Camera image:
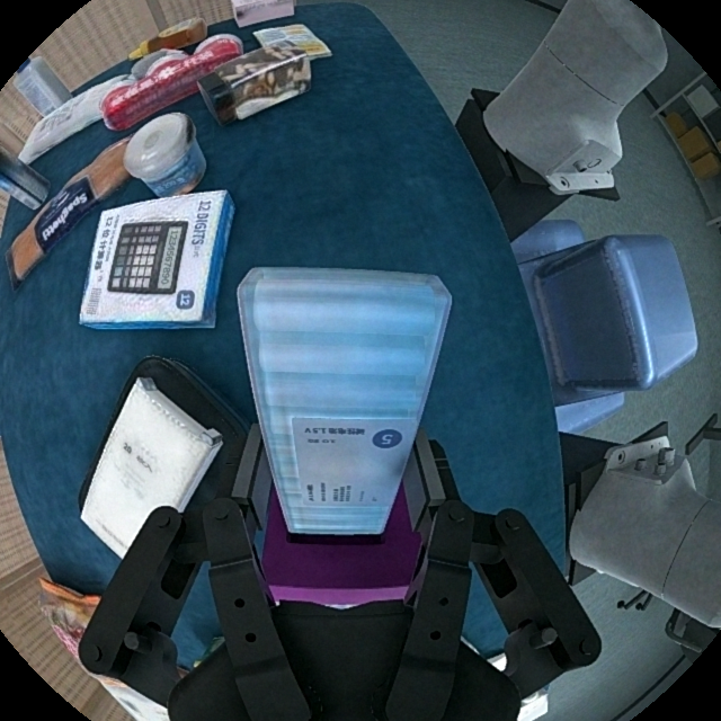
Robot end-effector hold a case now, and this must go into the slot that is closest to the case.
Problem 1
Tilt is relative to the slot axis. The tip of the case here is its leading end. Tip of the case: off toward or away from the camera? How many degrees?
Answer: Away, 6°
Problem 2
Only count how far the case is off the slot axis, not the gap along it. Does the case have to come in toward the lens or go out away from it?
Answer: in
